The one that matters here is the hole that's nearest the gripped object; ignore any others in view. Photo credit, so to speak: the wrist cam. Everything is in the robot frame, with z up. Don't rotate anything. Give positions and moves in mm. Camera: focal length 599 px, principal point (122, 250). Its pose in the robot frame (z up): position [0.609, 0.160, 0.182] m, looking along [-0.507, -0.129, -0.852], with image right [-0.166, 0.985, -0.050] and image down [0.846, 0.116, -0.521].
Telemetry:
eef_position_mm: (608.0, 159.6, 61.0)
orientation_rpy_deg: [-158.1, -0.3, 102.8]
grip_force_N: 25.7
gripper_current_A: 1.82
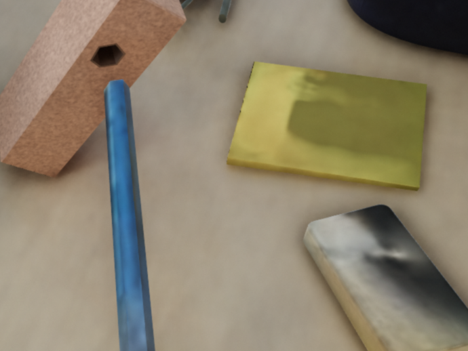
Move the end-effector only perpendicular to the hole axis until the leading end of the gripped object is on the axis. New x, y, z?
(608.0, 159.5, 60.2)
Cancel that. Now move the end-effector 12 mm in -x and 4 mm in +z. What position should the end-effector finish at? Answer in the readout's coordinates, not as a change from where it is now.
(596.0, 159.6, 65.0)
